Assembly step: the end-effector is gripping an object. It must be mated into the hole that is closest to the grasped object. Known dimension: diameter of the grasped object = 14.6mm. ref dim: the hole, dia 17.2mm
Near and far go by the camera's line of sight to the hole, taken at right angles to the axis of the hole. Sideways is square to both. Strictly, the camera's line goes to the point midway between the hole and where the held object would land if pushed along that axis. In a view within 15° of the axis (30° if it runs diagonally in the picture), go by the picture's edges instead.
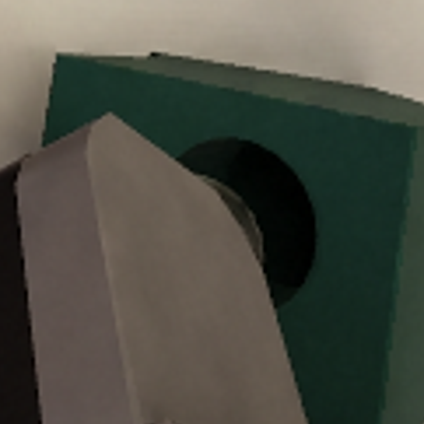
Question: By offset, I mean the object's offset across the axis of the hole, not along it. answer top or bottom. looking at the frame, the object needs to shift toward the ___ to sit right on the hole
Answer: top

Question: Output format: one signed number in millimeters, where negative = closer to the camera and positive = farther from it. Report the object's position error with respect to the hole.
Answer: 4.0

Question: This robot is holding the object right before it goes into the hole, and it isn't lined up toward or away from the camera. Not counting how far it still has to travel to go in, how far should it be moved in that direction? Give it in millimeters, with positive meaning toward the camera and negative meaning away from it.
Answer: +4.0 mm

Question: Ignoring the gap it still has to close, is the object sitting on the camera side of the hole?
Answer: No
